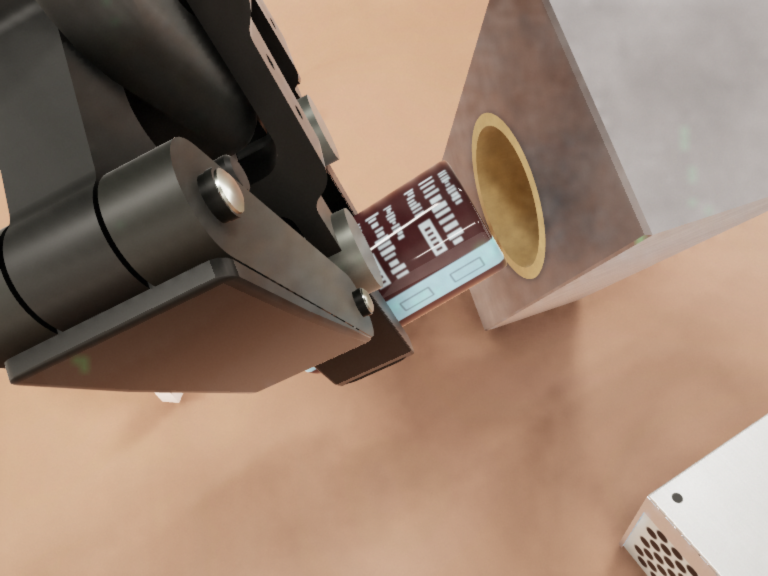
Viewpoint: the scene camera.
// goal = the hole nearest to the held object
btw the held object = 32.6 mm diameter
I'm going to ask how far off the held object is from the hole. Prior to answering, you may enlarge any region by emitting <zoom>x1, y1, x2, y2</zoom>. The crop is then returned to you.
<zoom>330, 40, 630, 340</zoom>
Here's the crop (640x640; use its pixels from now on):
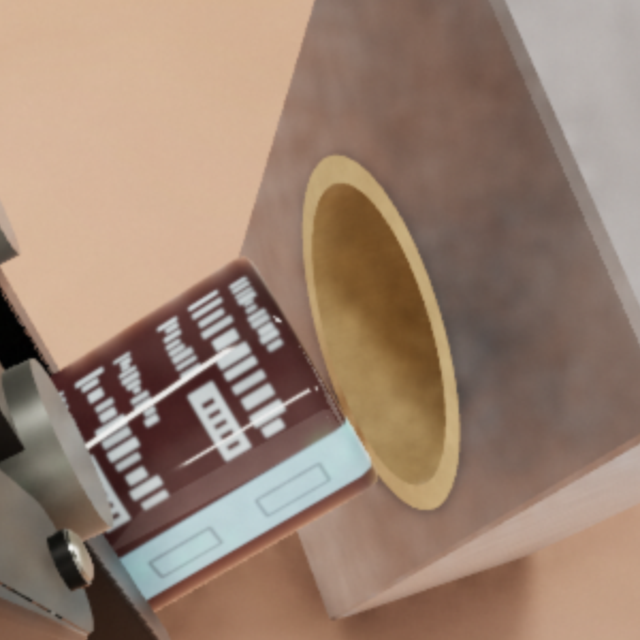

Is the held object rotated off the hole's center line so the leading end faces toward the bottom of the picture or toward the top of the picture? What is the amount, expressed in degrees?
13.9° up

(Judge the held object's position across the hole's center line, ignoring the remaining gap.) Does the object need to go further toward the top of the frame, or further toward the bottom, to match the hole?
Further toward the top

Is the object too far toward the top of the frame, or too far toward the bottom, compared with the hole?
Too far toward the bottom

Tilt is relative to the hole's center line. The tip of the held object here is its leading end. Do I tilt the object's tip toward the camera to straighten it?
No.
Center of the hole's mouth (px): (372, 337)
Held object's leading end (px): (315, 366)
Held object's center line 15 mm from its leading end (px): (210, 429)
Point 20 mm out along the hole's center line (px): (221, 385)
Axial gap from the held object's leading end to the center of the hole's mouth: 8 mm
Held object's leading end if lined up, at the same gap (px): (309, 357)
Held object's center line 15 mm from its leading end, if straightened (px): (200, 402)
